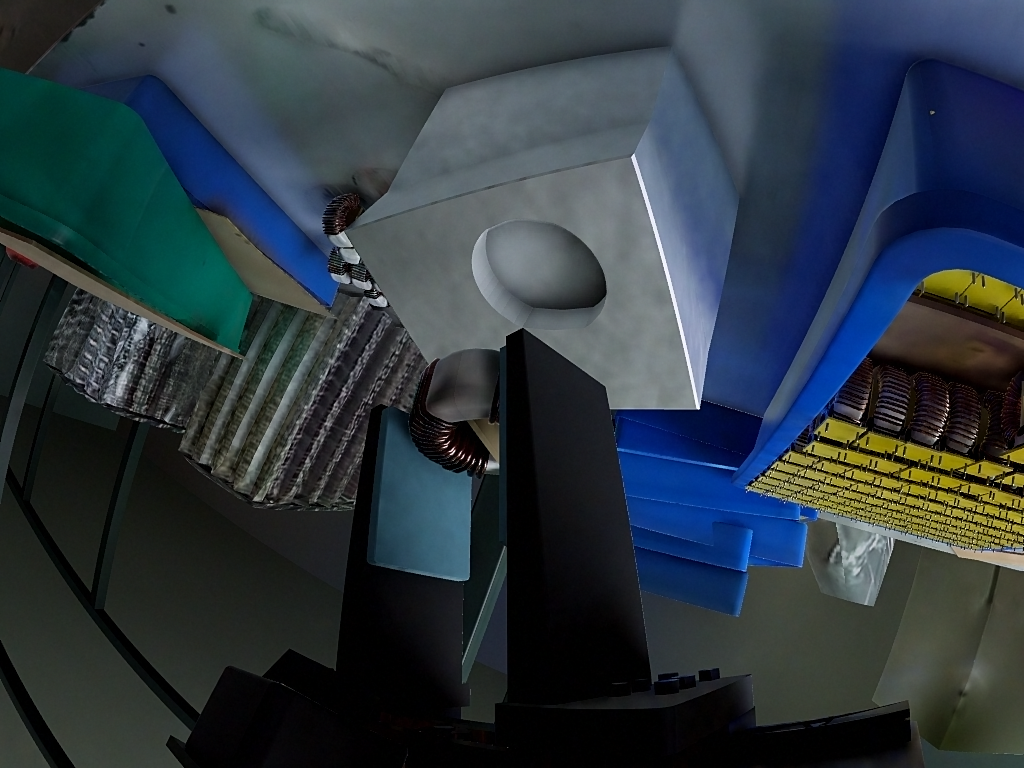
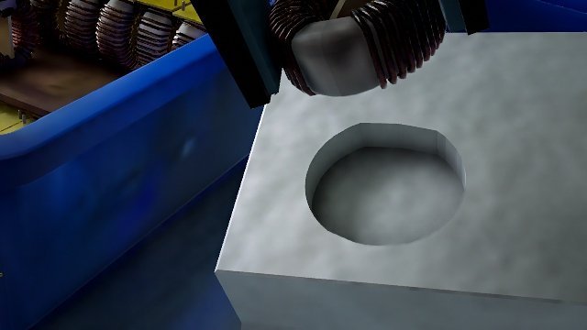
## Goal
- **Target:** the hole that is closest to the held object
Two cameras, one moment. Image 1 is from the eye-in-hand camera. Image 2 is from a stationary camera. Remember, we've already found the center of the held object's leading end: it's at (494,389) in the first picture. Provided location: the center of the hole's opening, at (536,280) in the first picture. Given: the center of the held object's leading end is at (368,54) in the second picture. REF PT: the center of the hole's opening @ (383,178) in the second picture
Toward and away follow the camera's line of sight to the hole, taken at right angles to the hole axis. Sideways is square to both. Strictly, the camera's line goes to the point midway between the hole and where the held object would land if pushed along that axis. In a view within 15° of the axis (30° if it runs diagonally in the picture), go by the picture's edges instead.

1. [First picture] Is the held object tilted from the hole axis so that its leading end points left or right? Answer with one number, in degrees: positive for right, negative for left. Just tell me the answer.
-16
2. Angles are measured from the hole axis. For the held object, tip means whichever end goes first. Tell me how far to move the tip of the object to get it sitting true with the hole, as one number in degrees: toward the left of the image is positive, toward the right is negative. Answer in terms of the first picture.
-16°
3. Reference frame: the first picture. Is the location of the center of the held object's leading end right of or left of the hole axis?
right
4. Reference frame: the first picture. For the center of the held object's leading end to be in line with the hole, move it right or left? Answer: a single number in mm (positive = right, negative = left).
-4.2
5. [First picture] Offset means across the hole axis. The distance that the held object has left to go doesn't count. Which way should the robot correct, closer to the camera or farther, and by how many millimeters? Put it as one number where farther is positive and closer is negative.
-3.4 mm
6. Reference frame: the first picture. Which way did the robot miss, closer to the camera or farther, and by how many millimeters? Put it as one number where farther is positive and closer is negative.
+3.4 mm
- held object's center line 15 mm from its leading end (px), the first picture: (486,441)
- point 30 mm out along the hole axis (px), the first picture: (497,348)
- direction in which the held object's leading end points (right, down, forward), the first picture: [0.10, -0.79, 0.61]
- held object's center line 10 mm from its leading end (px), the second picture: (353,16)
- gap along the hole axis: 38.8 mm
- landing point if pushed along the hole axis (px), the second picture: (383,162)
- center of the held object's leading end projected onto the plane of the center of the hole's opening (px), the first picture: (545,294)
